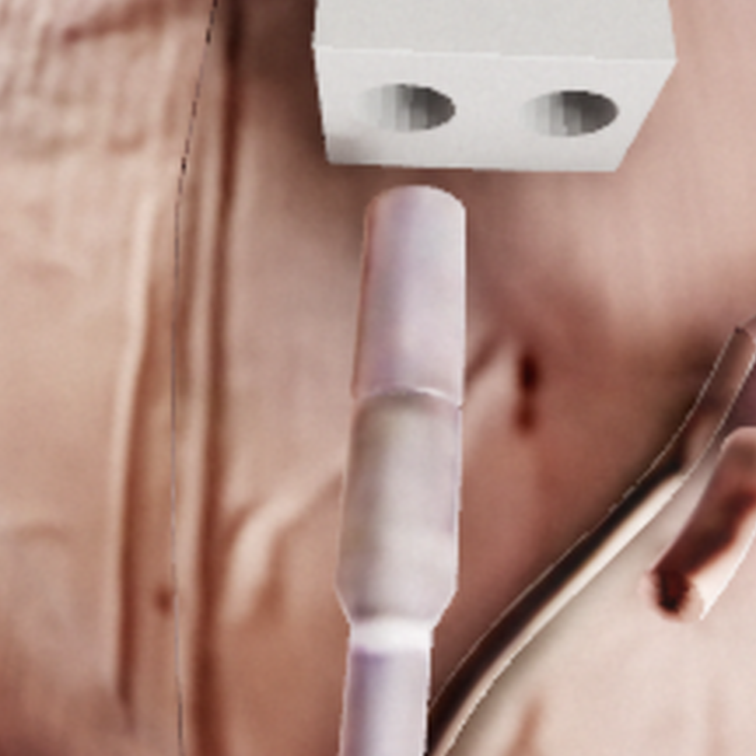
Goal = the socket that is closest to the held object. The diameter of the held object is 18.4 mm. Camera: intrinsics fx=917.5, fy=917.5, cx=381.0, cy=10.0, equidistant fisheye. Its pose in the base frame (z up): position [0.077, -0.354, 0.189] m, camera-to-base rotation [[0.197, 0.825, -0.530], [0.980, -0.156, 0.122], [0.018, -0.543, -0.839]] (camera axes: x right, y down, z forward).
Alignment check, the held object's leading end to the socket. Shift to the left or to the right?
left
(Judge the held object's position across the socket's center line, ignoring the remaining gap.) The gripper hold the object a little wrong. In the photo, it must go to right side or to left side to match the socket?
Left side
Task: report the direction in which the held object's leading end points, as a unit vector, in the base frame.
[-0.95, 0.26, -0.19]
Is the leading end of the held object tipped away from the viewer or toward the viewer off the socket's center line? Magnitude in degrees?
11.3 degrees away
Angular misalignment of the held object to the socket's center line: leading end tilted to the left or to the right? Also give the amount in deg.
0.9 degrees right
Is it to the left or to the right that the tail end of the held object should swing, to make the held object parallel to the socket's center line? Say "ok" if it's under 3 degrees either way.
ok
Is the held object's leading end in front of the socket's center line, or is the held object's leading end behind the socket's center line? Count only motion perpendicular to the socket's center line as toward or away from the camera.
behind
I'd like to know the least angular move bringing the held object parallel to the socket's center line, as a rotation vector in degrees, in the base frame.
[3, 11, 1]
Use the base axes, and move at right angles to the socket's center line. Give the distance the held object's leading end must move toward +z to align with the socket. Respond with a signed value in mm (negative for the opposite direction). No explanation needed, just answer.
10.0
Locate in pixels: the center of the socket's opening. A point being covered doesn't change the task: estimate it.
(403, 109)
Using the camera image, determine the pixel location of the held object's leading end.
(416, 210)
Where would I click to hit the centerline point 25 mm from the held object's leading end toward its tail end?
(409, 333)
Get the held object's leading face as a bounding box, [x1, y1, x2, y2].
[366, 183, 465, 235]
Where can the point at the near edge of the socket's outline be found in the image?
(403, 83)
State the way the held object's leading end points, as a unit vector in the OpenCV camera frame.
[0.06, -0.71, 0.70]
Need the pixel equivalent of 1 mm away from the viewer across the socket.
2.5
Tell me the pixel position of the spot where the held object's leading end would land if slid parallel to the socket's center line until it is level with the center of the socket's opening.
(418, 133)
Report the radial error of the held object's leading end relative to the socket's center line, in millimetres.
10.6
